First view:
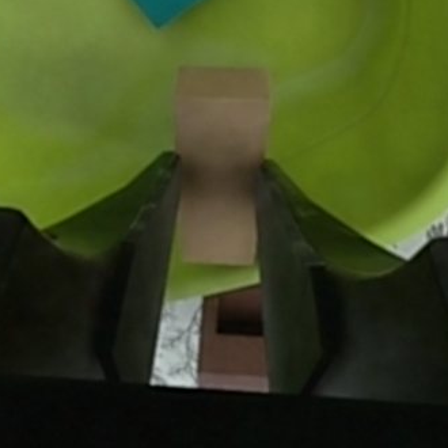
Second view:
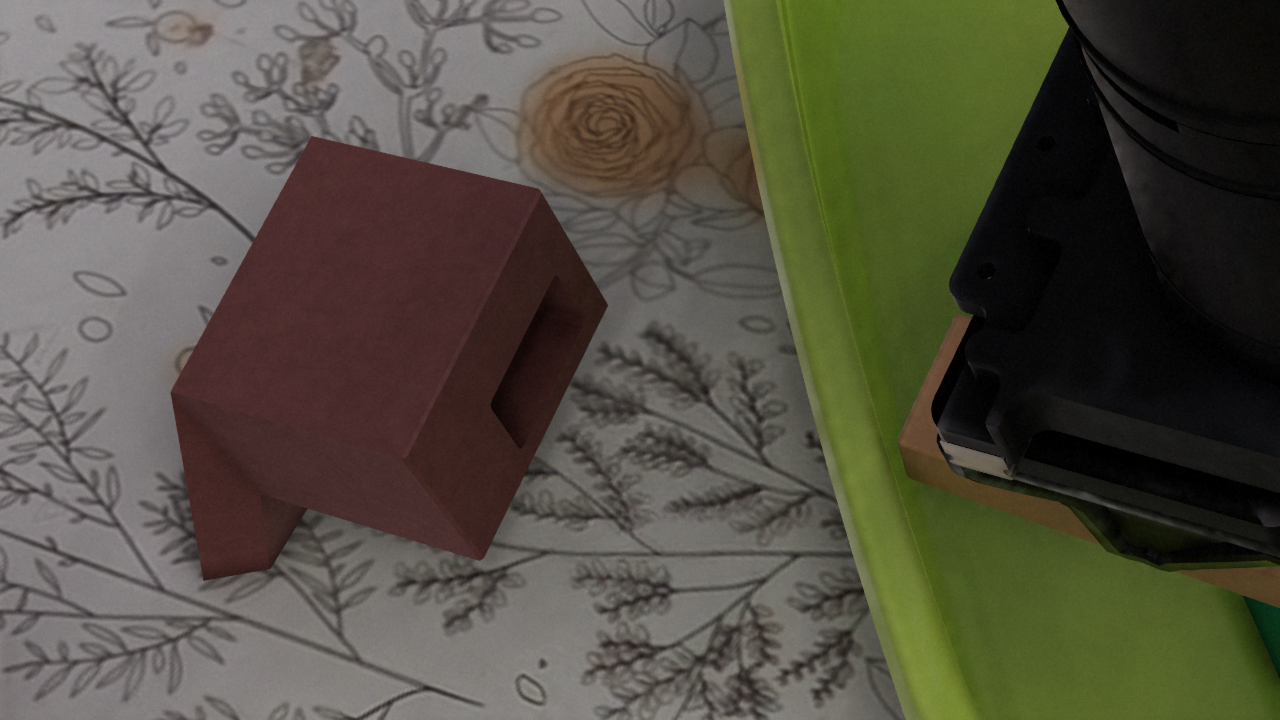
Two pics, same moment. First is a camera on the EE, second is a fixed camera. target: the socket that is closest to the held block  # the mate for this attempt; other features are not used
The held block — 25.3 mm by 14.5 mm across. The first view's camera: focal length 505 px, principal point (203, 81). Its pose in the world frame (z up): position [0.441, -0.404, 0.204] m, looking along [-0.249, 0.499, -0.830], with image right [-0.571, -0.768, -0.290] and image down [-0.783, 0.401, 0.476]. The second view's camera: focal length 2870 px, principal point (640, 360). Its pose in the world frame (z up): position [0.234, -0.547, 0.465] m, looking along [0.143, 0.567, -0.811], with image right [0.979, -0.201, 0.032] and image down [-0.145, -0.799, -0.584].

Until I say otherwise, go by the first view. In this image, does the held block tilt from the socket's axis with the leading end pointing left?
Yes
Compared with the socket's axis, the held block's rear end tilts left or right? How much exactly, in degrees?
Right, 1.9°
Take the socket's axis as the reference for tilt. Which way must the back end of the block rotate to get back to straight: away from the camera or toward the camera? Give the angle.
Toward the camera, 6.6°
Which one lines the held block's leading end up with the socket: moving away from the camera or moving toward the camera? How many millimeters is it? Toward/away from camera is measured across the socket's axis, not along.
Away, 2.0 mm
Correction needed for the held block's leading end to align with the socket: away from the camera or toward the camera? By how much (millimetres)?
Away, 2.0 mm
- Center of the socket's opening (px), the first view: (245, 316)
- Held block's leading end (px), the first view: (217, 246)
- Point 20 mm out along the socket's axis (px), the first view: (246, 299)
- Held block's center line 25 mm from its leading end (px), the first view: (218, 201)
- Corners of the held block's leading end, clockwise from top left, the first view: (183, 227), (252, 230), (253, 266), (180, 262)
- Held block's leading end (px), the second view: (930, 395)
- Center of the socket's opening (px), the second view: (538, 362)
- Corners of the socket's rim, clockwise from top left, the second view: (555, 272), (585, 321), (520, 451), (489, 405)
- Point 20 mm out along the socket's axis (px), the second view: (637, 388)
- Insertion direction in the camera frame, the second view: [-0.87, -0.22, 0.45]
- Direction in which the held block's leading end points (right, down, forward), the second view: [-0.88, -0.31, 0.36]
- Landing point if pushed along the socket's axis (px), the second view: (560, 301)
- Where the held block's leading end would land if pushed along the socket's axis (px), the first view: (220, 320)
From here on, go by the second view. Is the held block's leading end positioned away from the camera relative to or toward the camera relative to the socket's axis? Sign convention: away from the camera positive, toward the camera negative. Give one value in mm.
2.4
